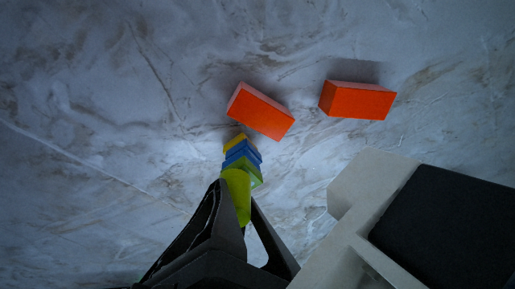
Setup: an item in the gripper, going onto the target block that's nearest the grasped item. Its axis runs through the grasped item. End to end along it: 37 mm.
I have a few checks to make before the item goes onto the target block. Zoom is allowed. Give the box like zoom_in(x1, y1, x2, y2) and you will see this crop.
zoom_in(190, 120, 290, 220)
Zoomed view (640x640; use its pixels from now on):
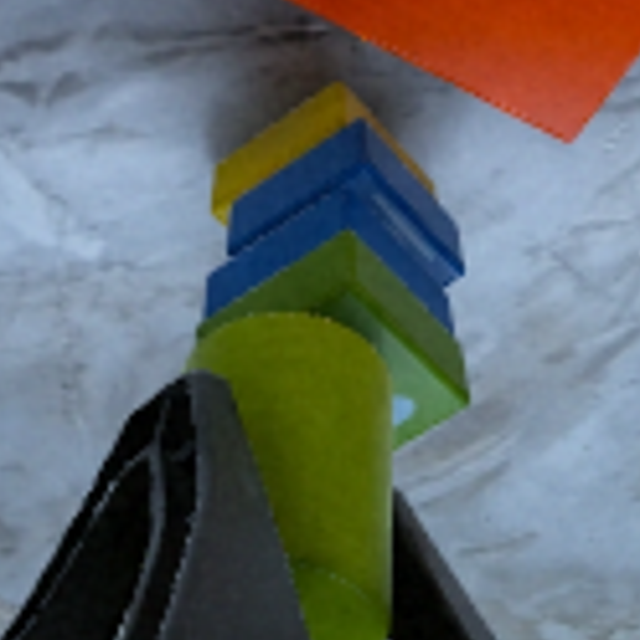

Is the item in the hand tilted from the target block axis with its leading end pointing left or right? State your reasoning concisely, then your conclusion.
Leading end at (288, 385)
20 mm back along its center line: (274, 505)
If it were straight, that would be at (286, 496)
The difference has a component of 12.1 px left
At about 8.33 px/mm, that's 12.1 / 8.33 = 1.5 mm
Its back end leans asin(1.5 / 20) = 4° that way, so its leading end points right
Answer: right

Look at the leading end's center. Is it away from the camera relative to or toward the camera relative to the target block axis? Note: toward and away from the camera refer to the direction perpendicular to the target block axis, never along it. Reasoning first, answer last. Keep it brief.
Leading end at (288, 385), target block at (332, 398)
Gap along the axis ≈ 3.0 mm
Pushed straight on, it lands at (288, 371)
Its miss has a component of 28.4 px toward the camera
Scale that way ≈ 5.5 px/mm
Offset = 28.4 / 5.5 = 5.2 mm
Answer: toward

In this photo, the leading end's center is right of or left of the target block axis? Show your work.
Leading end at (288, 385), target block at (332, 398)
Gap along the axis ≈ 3.0 mm
Pushed straight on, it lands at (288, 371)
Its miss has a component of 44.1 px left
Scale that way ≈ 7.3 px/mm
Offset = 44.1 / 7.3 = 6.0 mm
Answer: left

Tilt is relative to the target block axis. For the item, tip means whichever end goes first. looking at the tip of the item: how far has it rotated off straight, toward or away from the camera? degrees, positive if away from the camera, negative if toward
-5°

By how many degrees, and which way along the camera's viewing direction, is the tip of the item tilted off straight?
5° toward the camera
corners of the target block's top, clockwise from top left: (184, 390), (351, 282), (475, 405), (316, 501)
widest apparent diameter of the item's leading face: 213 px
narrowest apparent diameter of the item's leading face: 147 px
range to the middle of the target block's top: 17.8 cm
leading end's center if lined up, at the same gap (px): (333, 413)
